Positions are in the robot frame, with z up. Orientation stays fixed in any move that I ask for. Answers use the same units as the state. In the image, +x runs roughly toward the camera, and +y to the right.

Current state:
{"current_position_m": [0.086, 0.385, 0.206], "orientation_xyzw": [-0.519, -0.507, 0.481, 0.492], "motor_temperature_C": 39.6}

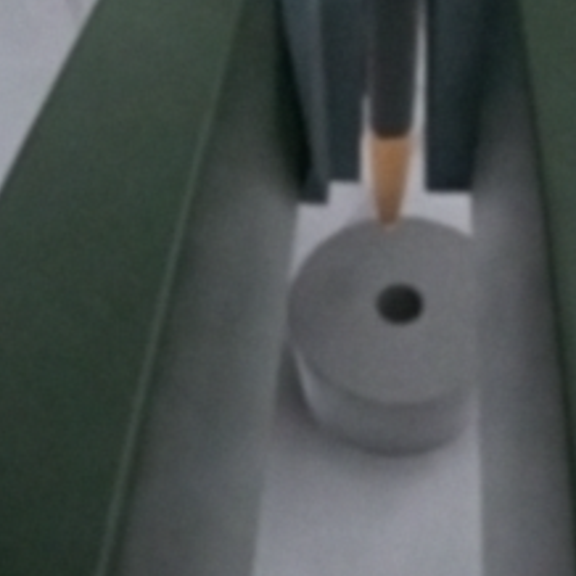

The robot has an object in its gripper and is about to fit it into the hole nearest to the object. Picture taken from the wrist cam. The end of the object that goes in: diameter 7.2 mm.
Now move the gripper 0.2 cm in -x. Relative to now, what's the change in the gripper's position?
[-0.002, 0.000, 0.000]

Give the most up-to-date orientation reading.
[-0.519, -0.507, 0.481, 0.492]

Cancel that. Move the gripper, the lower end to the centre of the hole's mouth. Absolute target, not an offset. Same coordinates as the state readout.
[0.094, 0.388, 0.187]
